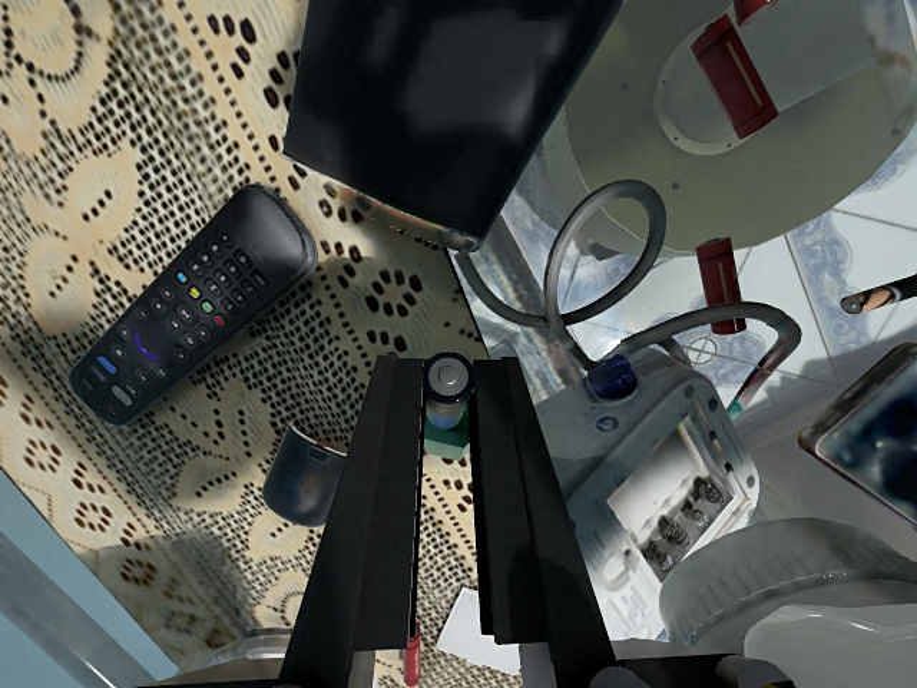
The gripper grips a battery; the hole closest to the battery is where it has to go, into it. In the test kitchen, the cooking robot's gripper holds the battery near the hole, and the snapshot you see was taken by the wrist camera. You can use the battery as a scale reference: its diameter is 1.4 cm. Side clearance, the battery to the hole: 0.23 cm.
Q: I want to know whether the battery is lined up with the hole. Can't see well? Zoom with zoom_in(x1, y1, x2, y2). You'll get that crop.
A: zoom_in(380, 290, 550, 460)
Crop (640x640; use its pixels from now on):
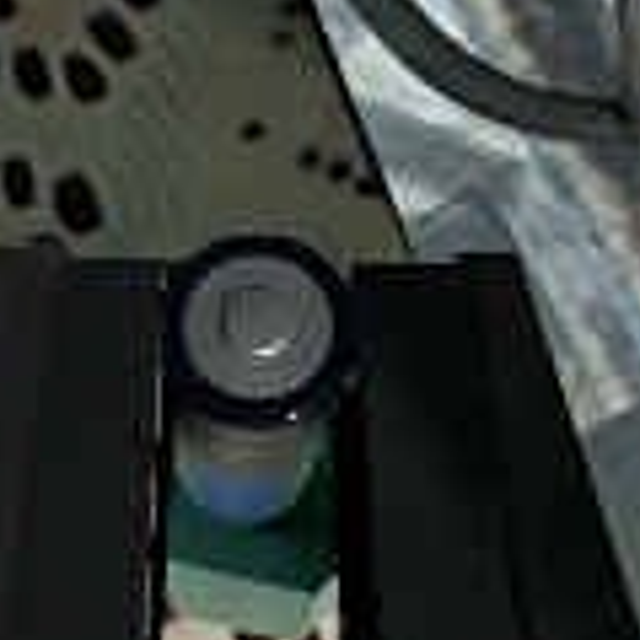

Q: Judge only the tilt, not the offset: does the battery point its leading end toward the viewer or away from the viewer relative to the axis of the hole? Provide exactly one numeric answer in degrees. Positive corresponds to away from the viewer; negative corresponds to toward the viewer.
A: +7

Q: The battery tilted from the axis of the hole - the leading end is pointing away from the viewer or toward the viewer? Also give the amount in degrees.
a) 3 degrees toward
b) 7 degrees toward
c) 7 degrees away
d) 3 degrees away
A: c

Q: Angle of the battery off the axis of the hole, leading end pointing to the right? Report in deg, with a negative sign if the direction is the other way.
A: -1

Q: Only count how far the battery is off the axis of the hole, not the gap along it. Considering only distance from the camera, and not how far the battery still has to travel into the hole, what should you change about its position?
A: Move it farther from the camera

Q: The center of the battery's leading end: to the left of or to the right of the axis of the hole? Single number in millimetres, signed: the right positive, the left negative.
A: -3
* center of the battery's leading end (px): (243, 460)
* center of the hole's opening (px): (269, 447)
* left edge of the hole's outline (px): (185, 439)
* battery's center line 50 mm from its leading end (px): (258, 319)
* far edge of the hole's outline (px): (276, 368)
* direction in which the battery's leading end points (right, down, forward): [-0.06, 0.40, 0.91]
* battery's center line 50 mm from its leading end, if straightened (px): (257, 239)
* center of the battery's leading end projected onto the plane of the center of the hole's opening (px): (243, 464)
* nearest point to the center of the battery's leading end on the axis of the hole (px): (270, 443)
